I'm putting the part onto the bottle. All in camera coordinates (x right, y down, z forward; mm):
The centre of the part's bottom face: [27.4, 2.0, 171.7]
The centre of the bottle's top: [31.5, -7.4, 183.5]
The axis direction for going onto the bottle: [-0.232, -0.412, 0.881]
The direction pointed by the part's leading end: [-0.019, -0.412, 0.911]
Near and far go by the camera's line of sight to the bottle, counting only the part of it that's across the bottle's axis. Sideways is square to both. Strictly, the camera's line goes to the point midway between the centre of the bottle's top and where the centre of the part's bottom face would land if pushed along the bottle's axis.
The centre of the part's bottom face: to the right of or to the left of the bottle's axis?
Left
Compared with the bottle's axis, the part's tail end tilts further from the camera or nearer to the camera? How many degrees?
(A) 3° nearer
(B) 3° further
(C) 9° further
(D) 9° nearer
D
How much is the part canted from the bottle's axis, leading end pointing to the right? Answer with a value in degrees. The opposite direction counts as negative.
9
